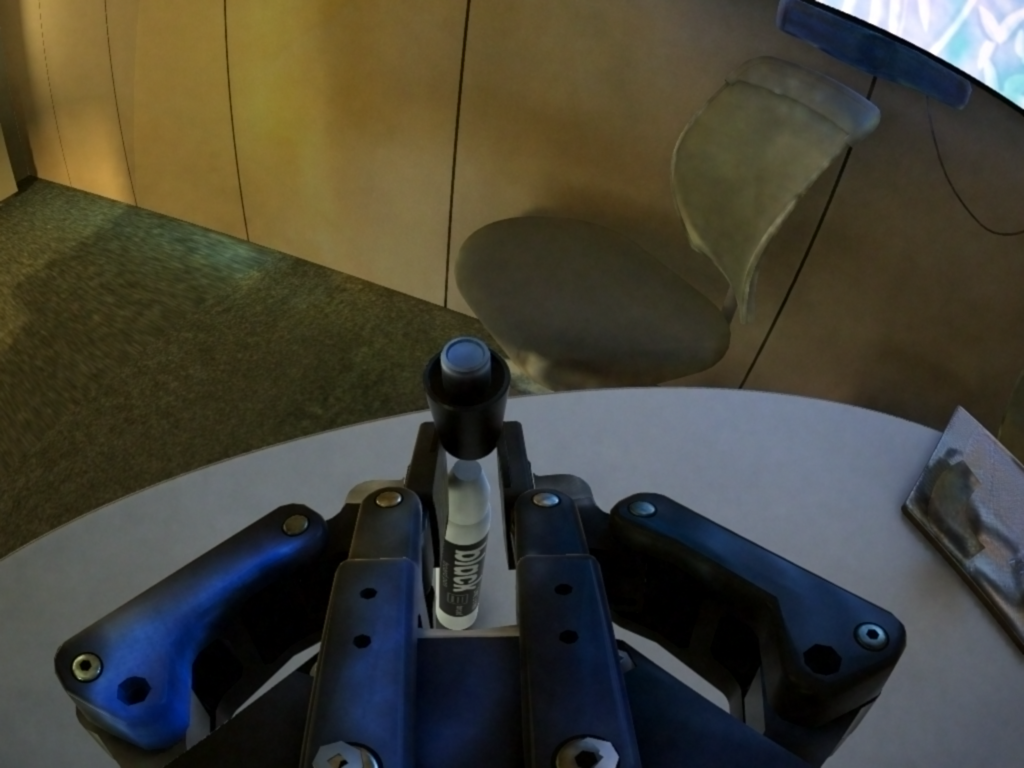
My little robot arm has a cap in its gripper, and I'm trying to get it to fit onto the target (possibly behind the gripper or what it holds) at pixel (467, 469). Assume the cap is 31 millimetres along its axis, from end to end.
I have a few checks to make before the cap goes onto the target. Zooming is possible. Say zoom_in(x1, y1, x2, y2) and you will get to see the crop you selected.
zoom_in(370, 280, 610, 520)
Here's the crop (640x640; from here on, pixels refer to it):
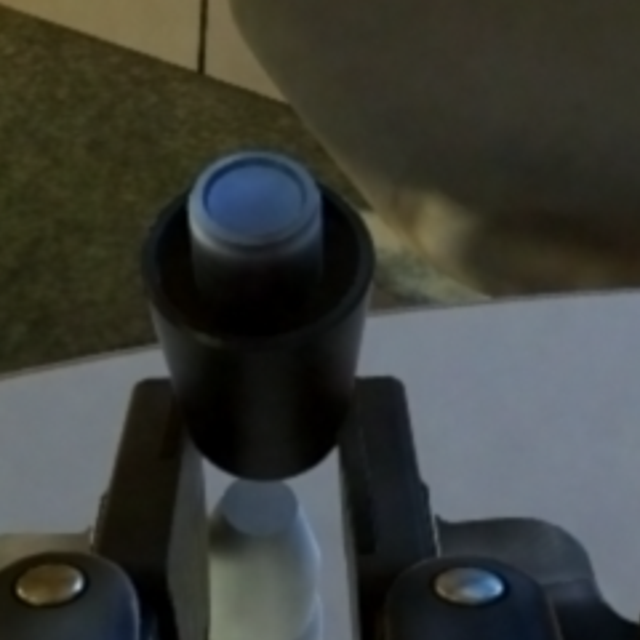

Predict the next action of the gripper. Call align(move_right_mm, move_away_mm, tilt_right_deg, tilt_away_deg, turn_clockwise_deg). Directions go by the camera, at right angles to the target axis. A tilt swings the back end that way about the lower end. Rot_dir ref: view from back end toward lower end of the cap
align(0.1, 2.0, 5, 8, 0)

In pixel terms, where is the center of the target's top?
(259, 504)

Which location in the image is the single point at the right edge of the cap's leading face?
(348, 417)

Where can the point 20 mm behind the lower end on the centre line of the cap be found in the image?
(258, 281)

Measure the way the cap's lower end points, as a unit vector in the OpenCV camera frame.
[-0.03, 0.63, 0.78]

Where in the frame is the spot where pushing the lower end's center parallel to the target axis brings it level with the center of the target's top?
(257, 520)
